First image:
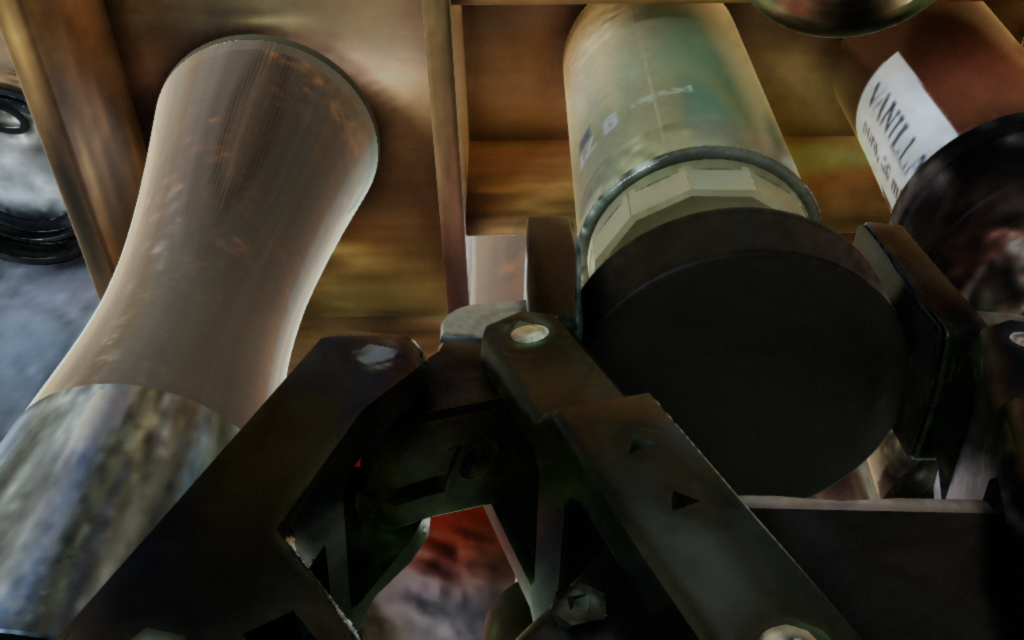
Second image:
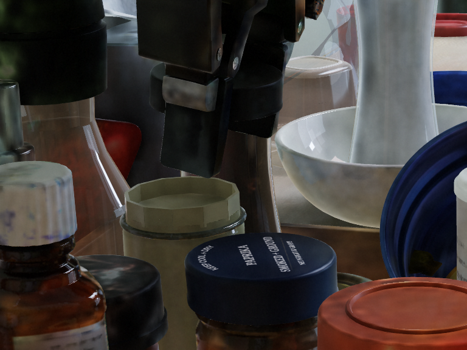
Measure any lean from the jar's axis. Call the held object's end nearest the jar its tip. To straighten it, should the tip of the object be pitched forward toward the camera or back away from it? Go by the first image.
The tip should be pitched forward toward the camera.

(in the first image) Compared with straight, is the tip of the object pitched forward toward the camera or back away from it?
The tip is pitched back away from the camera.

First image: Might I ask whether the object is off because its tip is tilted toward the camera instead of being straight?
No

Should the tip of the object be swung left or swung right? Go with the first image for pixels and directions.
It should be swung right.

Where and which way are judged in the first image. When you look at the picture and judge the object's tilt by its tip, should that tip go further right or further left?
The tip should go further right.

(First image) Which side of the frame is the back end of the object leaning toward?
Right

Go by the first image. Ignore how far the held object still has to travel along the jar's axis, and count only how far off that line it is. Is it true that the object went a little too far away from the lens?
No

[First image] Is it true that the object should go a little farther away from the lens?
Yes
